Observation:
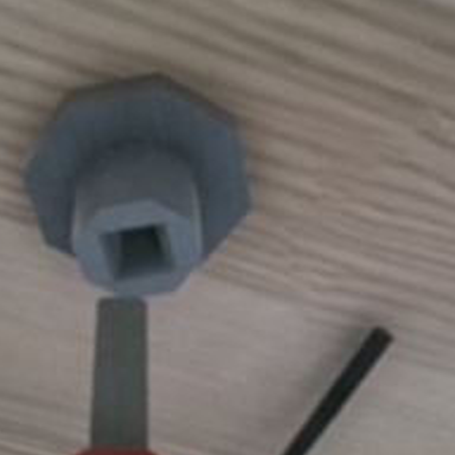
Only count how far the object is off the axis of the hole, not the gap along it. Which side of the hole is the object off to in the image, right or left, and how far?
Left, 2.5 mm
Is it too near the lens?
Yes
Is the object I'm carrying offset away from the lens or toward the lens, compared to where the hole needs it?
It's offset toward the lens.
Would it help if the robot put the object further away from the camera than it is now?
Yes
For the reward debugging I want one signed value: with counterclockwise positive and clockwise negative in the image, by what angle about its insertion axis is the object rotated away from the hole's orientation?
-12°
